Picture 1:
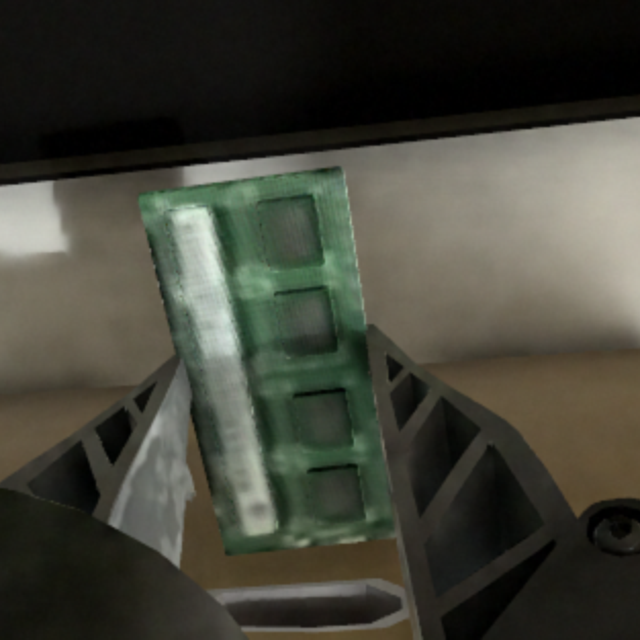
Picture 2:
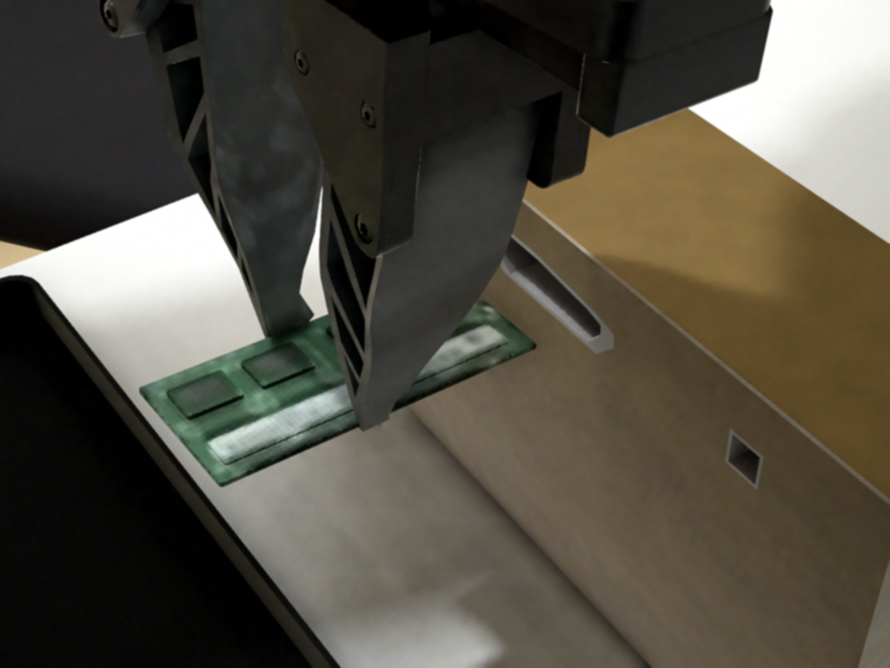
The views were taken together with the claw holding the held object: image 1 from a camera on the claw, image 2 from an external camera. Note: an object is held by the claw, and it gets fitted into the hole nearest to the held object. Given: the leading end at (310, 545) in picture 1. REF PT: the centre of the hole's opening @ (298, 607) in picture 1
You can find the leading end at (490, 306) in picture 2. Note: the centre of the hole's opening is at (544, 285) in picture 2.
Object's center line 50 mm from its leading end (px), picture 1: (260, 286)
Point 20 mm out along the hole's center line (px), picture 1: (286, 508)
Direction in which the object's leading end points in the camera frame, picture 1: [0.14, 0.89, 0.44]
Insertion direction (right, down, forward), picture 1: [0.09, 0.93, 0.35]
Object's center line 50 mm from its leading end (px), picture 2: (264, 399)
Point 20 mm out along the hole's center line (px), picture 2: (458, 324)
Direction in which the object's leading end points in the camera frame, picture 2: [0.80, -0.33, 0.50]
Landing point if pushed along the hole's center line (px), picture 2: (535, 286)
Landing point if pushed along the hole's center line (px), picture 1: (316, 597)
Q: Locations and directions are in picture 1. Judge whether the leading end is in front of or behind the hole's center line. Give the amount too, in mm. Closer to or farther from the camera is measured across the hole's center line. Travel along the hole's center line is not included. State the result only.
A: Behind, 2 mm
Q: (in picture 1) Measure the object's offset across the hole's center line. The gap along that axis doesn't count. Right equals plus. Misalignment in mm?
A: 3 mm
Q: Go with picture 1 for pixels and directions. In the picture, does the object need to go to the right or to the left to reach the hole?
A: It needs to go to the left.
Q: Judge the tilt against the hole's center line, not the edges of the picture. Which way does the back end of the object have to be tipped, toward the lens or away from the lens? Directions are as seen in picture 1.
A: Away from the lens
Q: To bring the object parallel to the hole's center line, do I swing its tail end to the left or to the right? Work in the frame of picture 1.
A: Right
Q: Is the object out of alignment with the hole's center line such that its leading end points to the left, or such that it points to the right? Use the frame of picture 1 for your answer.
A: Right
